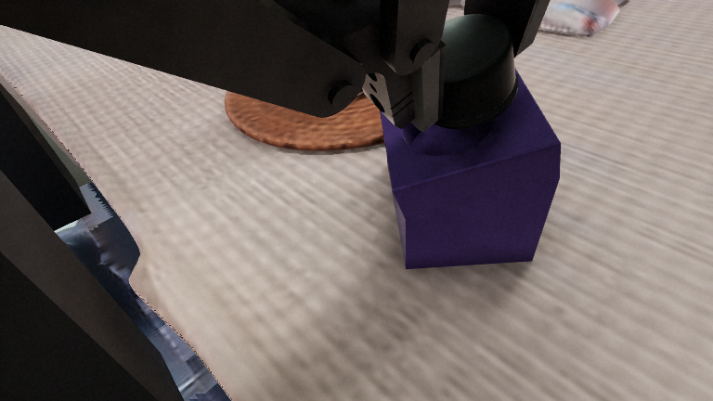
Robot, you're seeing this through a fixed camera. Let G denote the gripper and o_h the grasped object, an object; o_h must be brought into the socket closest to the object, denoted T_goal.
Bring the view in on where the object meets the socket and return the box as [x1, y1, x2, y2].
[340, 0, 630, 290]
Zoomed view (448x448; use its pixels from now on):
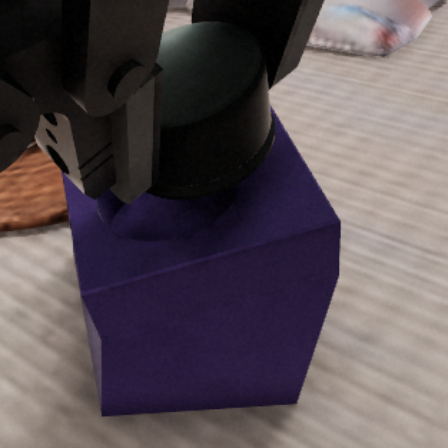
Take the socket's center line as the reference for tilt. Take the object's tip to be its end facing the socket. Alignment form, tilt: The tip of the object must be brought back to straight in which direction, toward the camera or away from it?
The tip must be brought back 5° toward the camera.
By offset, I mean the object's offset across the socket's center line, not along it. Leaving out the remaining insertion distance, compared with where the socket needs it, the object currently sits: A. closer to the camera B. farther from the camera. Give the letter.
B
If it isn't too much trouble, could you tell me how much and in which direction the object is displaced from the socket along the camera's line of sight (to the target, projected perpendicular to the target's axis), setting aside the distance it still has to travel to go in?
1.5 mm away from the camera
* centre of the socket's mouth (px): (165, 188)
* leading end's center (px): (196, 143)
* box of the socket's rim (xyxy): [97, 141, 240, 241]
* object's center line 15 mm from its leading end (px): (182, 83)
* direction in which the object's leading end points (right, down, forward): [0.38, 0.52, 0.76]
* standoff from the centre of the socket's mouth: 8.4 mm
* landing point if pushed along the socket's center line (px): (202, 174)
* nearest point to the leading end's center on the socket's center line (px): (158, 158)
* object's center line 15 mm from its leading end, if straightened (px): (184, 78)
